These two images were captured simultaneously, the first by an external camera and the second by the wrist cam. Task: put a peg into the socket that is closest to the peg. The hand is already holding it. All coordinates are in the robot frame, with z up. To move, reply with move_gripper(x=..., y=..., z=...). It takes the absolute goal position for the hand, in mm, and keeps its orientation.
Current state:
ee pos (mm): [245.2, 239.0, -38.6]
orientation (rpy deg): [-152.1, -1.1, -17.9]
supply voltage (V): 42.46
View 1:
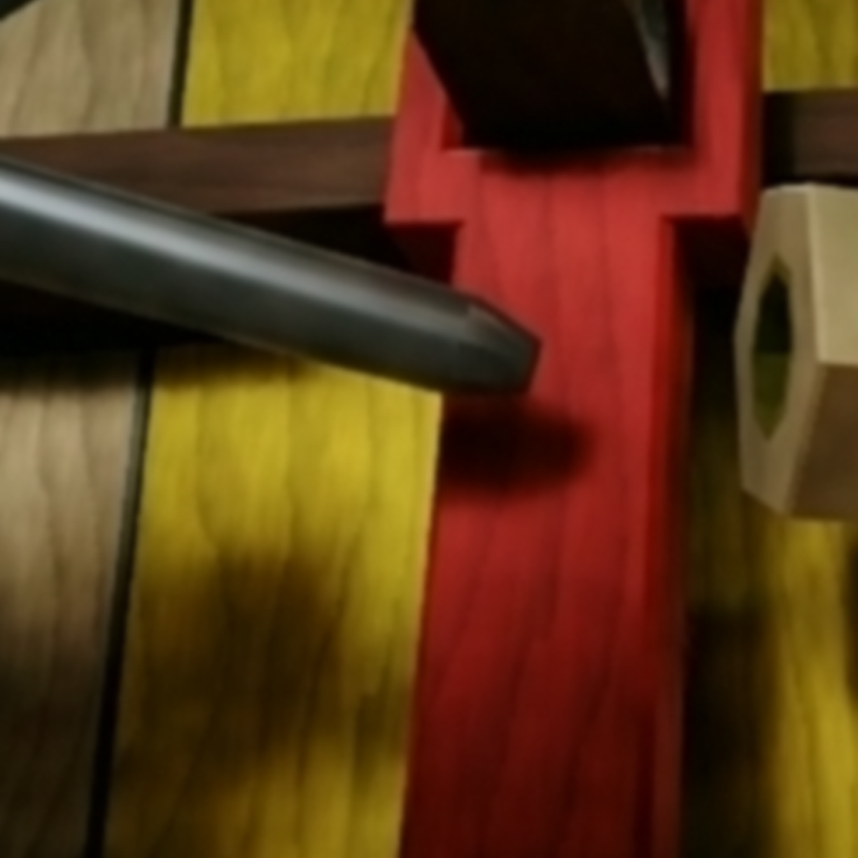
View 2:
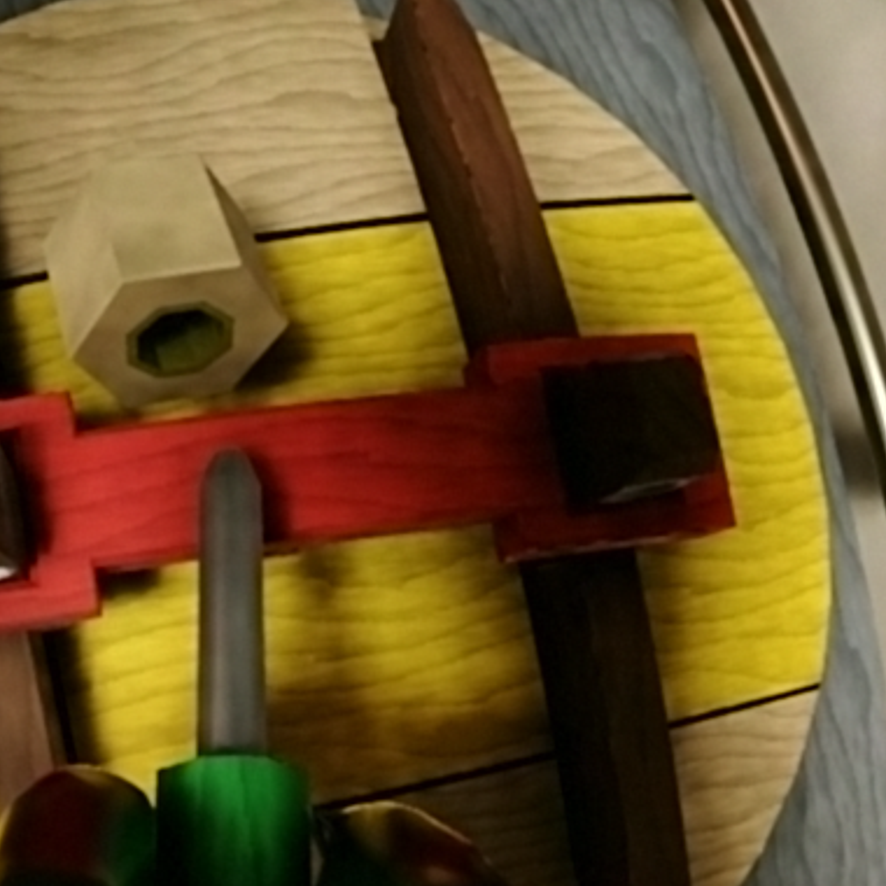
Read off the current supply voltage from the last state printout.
42.46 V
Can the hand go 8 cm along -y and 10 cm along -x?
move_gripper(x=145.2, y=159.0, z=-38.6)
